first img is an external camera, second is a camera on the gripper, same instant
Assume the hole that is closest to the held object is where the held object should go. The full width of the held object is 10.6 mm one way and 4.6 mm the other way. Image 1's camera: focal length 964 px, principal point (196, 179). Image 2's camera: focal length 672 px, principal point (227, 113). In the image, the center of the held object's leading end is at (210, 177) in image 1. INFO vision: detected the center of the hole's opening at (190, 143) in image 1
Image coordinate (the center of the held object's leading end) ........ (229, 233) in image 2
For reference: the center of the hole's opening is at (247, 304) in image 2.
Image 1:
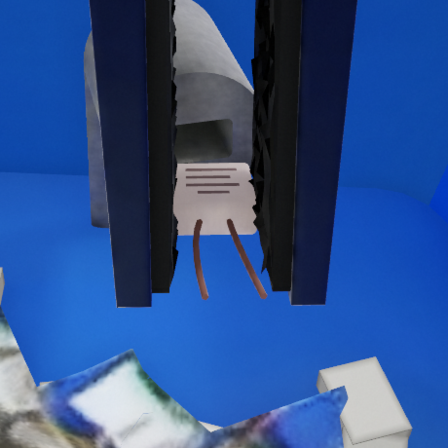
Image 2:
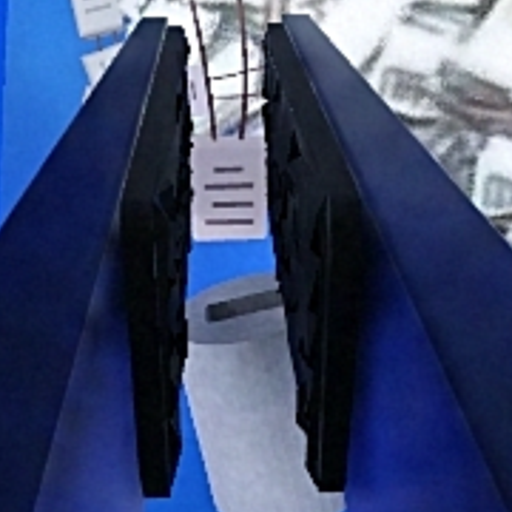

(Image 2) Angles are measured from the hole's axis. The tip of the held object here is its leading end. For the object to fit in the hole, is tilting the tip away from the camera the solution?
No
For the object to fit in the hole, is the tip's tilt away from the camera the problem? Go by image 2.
Yes
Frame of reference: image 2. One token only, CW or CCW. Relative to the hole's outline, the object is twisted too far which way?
CW
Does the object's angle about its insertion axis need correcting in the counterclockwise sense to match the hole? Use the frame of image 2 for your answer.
Yes.
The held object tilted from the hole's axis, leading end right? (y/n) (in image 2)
No
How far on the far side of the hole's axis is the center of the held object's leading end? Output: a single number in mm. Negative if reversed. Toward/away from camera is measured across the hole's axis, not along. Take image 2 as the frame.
-2
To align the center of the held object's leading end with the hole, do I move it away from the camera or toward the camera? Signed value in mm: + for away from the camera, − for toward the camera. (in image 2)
2
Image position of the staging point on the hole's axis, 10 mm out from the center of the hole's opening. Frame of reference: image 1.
(207, 180)
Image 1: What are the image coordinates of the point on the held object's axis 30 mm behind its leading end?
(220, 275)
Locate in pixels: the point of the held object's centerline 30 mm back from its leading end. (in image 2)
(225, 30)
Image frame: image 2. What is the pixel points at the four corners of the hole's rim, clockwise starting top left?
(205, 305), (285, 286), (291, 303), (205, 324)
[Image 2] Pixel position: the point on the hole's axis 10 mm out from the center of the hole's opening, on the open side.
(231, 241)
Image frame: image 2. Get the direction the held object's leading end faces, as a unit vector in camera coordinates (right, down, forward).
[0.02, 0.94, 0.35]
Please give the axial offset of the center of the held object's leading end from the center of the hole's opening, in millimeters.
12 mm
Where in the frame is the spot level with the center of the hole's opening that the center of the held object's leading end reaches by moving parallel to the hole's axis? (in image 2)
(247, 309)
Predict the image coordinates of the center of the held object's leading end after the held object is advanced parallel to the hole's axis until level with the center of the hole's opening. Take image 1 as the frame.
(190, 133)
